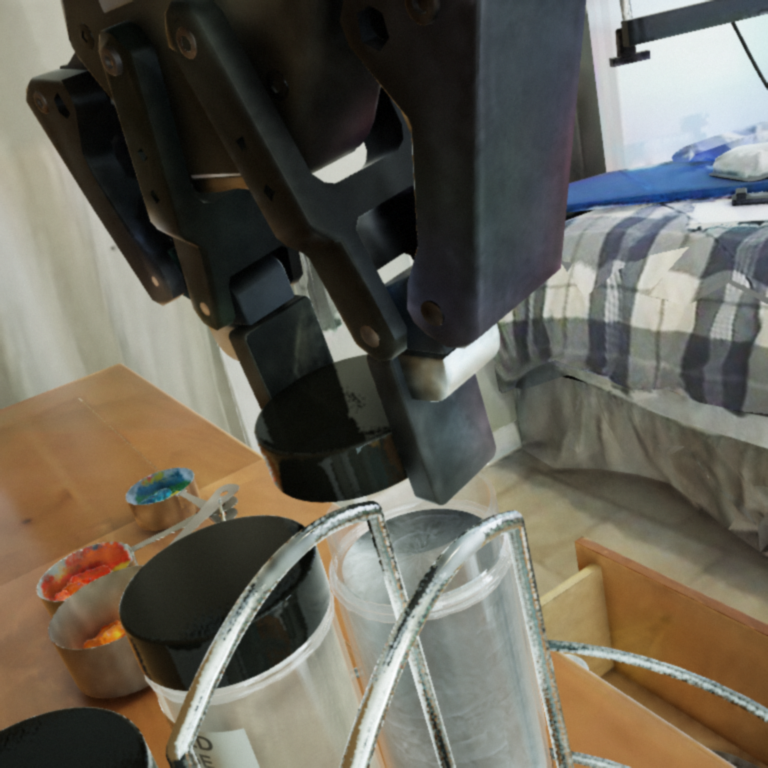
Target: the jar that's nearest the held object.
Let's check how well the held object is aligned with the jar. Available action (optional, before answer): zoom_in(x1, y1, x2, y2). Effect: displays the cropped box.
zoom_in(200, 200, 590, 590)
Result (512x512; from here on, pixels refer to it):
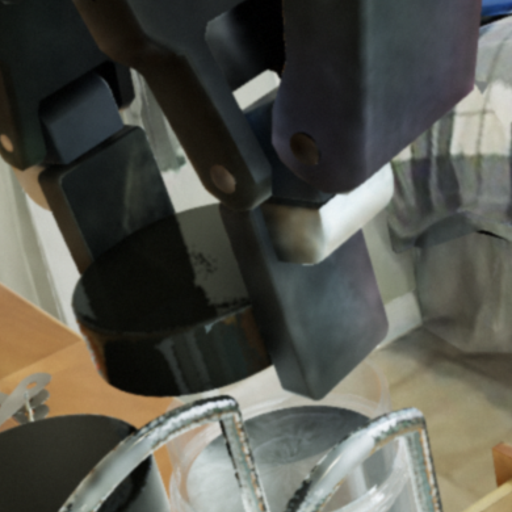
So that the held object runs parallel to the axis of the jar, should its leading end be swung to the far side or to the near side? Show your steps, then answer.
If it were straight, the held object would be seen about 64° from end-on
It's seen about 60° from end-on
Its back end leans 64 - 60 = 4° to the near side, so its leading end points to the far side
=> near side
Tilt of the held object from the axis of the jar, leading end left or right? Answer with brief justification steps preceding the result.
Leading end at (210, 319)
10 mm back along its center line: (193, 273)
If it were straight, that would be at (197, 270)
The difference has a component of 4.0 px left
At about 5.7 px/mm, that's 4.0 / 5.7 = 0.7 mm
Its back end leans asin(0.7 / 10) = 4° that way, so its leading end points right
=> right
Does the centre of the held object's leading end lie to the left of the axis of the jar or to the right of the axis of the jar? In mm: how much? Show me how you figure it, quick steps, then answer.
Leading end at (210, 319), jar at (273, 402)
Gap along the axis ≈ 12.6 mm
Pushed straight on, it lands at (226, 379)
Its miss has a component of 40.0 px left
Scale that way ≈ 5.6 px/mm
Offset = 40.0 / 5.6 = 7.1 mm
=> left, 7.1 mm
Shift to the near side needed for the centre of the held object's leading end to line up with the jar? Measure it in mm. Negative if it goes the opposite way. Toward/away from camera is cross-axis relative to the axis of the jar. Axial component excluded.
12.0
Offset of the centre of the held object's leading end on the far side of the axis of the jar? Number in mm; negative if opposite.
12.0
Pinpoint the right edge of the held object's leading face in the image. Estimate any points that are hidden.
(327, 281)
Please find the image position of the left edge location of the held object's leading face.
(93, 357)
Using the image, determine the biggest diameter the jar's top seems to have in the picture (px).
231 px
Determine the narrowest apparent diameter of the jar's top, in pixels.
121 px
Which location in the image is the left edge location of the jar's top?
(161, 431)
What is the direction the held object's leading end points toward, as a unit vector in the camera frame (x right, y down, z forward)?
[0.28, 0.85, 0.45]
